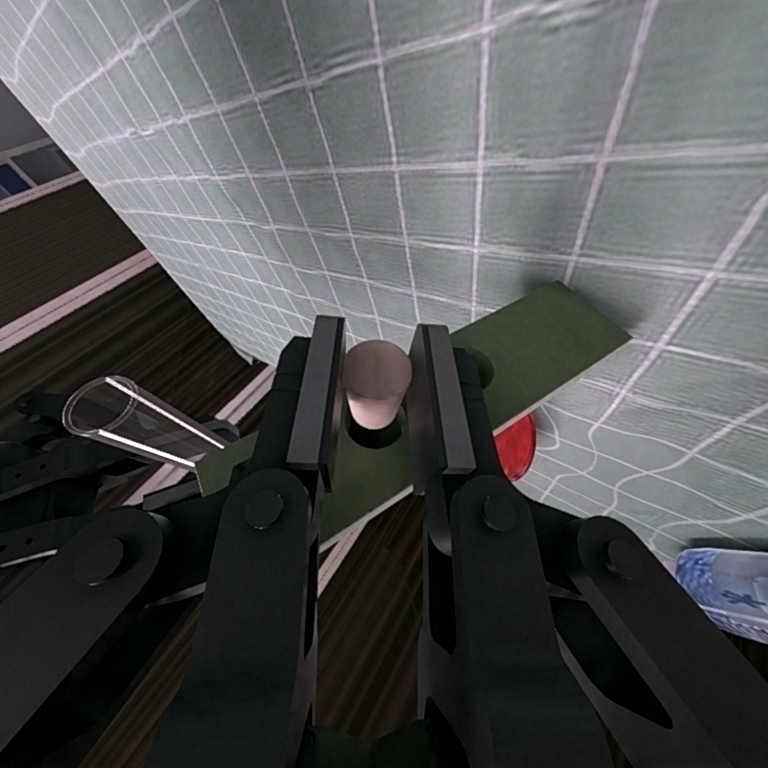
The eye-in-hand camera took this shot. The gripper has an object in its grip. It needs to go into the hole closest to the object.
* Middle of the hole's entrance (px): (375, 418)
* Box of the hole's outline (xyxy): [344, 391, 405, 448]
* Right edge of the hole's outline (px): (405, 418)
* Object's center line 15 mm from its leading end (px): (375, 387)
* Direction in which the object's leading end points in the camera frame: [-0.06, 0.49, 0.87]
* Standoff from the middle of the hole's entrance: 5.3 mm
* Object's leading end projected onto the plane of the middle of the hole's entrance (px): (374, 414)

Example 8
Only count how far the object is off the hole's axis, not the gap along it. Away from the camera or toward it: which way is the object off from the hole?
away

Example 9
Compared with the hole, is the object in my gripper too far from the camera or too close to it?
It's too far from the camera.

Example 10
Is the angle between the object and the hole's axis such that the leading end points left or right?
Left
